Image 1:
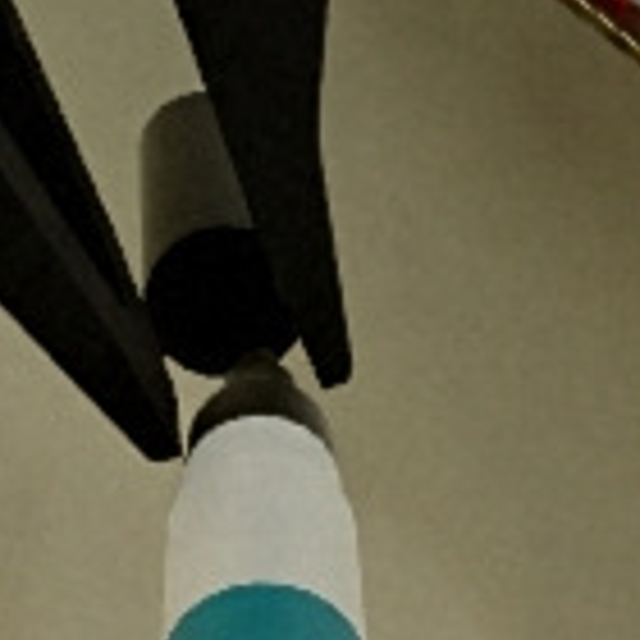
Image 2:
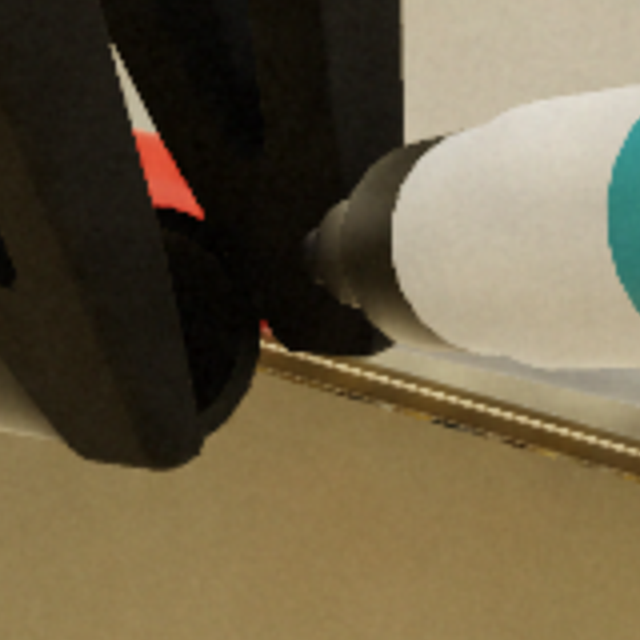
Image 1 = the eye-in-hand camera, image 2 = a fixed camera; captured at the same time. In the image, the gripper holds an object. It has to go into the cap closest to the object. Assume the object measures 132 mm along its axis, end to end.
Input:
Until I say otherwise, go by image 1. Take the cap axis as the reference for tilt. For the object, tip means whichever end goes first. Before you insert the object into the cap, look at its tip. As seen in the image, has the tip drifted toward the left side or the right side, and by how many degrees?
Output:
The right side, 4 degrees
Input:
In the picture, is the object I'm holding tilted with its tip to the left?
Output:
No
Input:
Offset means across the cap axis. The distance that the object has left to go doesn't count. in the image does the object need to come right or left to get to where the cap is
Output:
left
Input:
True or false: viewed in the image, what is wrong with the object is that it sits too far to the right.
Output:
True
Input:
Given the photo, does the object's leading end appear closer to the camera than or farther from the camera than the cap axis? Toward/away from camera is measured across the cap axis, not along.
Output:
closer
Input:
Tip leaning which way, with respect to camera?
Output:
Away from the camera.
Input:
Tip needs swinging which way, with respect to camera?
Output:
Toward the camera.
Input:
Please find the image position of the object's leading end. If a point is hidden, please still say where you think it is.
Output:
[259, 356]
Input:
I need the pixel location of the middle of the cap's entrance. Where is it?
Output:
[227, 304]
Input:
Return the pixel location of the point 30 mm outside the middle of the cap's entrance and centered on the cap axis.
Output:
[248, 449]
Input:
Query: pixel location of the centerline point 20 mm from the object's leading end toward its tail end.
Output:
[260, 451]
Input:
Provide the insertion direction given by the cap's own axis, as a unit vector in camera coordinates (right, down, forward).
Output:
[-0.12, -0.64, 0.76]
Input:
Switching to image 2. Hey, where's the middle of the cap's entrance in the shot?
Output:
[150, 331]
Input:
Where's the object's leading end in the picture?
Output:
[314, 257]
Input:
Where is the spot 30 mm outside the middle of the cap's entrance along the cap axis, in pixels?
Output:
[355, 347]
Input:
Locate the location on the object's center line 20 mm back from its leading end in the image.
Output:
[445, 245]
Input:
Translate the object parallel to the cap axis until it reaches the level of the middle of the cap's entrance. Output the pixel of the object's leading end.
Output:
[167, 250]
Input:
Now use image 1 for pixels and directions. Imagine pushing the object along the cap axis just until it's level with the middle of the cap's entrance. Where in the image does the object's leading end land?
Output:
[242, 255]
